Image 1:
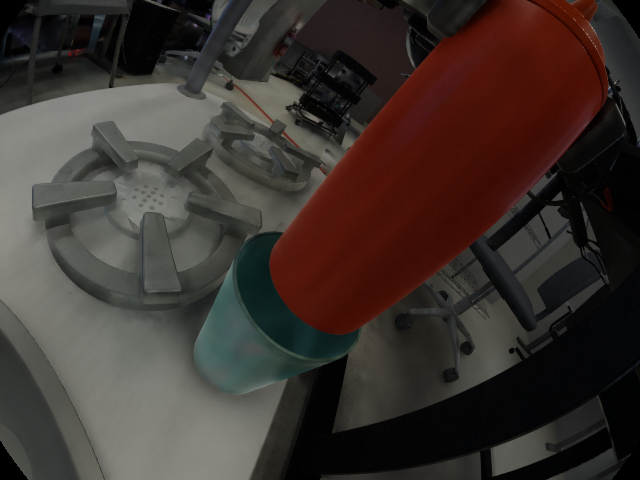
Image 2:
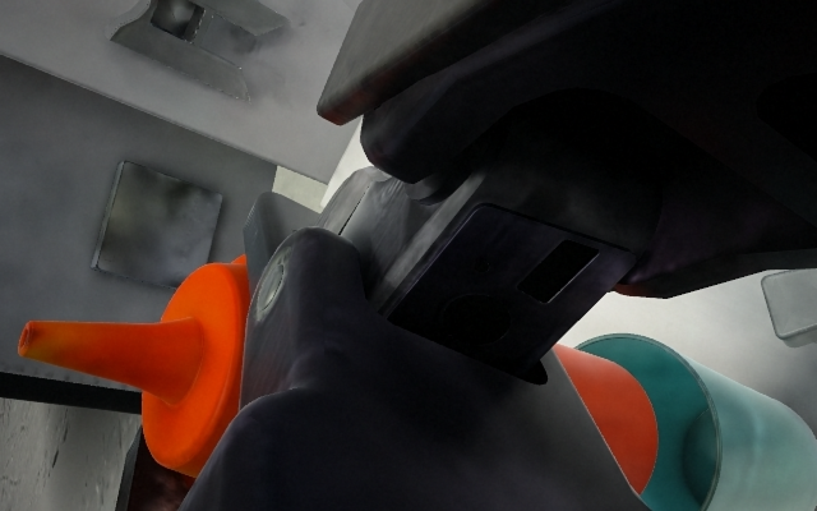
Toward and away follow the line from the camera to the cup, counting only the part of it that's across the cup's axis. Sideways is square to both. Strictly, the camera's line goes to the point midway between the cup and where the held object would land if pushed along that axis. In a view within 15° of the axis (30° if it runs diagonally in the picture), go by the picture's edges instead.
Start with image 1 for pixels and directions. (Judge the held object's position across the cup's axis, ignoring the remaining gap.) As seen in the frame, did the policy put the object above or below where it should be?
Below
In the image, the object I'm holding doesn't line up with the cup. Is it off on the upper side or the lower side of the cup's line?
lower
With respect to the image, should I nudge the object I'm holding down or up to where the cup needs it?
up
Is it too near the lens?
Yes
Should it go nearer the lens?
No
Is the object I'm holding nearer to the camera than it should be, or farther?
It's nearer than it should be.
